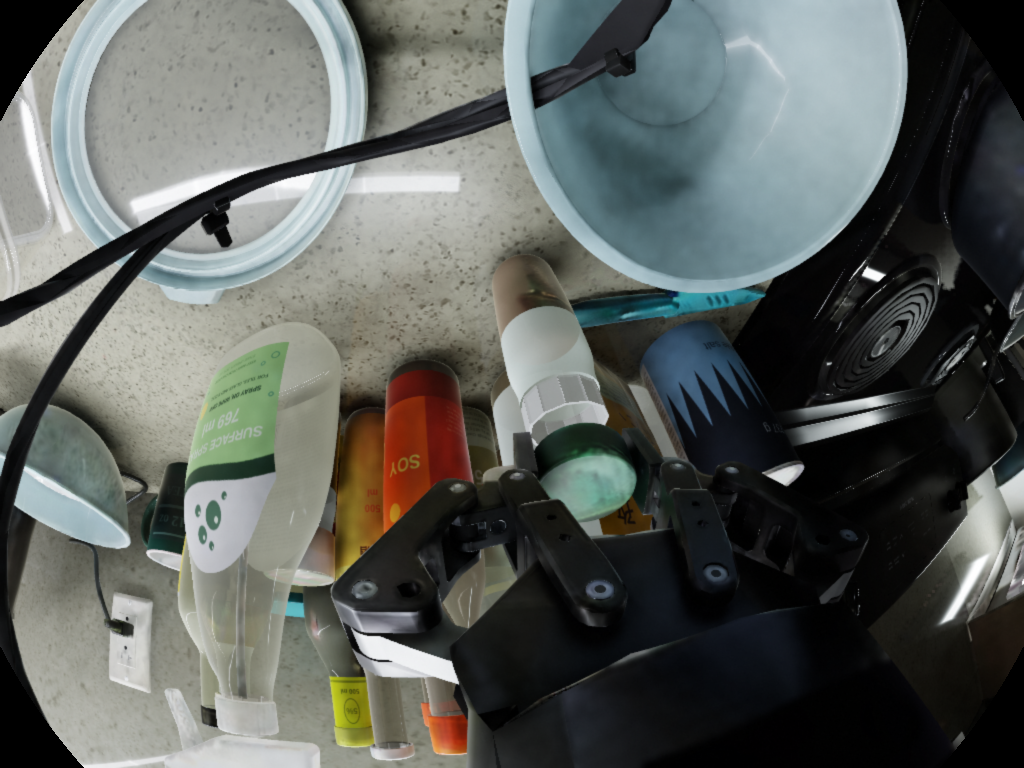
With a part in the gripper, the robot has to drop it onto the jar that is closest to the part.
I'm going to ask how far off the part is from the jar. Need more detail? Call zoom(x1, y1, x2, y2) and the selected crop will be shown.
zoom(470, 330, 660, 520)
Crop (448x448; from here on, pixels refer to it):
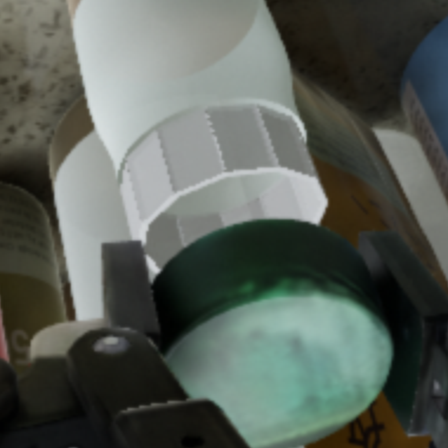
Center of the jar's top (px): (232, 228)
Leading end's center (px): (258, 309)
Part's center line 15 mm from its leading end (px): (272, 371)
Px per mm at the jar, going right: 5.5
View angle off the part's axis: 45°
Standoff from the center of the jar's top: 15.2 mm
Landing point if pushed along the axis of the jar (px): (236, 237)
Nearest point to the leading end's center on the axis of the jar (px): (254, 300)
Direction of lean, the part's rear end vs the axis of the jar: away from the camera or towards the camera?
Towards
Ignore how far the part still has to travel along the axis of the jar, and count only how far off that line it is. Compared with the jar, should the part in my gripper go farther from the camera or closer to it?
It should go closer to the camera.
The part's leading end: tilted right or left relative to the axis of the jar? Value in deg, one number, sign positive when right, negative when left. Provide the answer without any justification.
3
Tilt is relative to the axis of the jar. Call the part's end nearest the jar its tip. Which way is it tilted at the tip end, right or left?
right
